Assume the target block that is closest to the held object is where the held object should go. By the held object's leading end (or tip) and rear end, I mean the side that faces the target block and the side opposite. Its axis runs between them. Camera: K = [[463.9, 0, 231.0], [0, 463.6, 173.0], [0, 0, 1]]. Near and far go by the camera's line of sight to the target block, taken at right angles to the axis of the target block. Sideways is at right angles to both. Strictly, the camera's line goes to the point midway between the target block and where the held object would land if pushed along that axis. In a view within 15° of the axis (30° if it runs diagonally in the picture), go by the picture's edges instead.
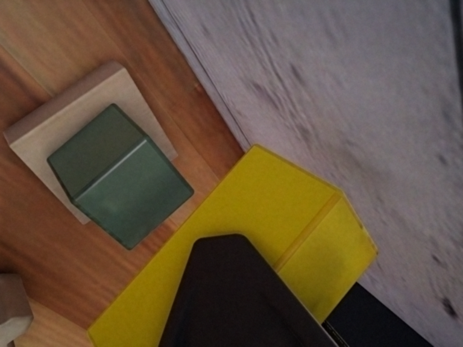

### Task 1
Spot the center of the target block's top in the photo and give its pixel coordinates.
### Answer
(138, 197)
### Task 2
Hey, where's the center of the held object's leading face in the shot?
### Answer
(203, 258)
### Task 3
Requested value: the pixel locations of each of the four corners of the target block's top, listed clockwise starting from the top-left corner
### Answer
(68, 202), (148, 133), (198, 193), (130, 254)
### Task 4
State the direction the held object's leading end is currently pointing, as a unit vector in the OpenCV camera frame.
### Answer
[-0.58, -0.38, 0.72]
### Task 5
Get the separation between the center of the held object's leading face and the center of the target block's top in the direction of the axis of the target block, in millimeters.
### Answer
32.1
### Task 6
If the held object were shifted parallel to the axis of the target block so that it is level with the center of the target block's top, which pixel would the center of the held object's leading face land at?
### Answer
(152, 198)
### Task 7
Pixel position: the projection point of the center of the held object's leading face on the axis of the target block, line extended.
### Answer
(188, 258)
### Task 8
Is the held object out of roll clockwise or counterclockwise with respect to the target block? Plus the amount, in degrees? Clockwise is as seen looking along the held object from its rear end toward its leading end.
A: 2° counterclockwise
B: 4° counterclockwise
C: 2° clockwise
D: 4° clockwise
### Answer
B
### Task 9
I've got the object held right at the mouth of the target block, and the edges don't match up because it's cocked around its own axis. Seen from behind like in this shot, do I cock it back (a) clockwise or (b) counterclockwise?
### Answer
a
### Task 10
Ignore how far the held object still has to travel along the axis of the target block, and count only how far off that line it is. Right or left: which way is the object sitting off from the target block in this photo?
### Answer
right
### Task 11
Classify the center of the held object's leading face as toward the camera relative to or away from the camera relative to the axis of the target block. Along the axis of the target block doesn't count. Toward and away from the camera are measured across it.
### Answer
Away
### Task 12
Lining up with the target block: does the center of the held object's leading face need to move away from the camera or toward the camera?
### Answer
Toward
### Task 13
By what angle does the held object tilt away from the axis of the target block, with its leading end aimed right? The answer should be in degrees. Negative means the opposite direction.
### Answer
-4
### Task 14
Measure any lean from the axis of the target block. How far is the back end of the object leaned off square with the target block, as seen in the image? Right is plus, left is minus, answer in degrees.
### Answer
4°
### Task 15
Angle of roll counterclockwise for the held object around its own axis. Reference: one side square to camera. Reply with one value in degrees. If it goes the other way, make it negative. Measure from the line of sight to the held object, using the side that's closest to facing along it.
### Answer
3
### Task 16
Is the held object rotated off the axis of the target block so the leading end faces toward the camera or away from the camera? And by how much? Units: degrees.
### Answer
1° away
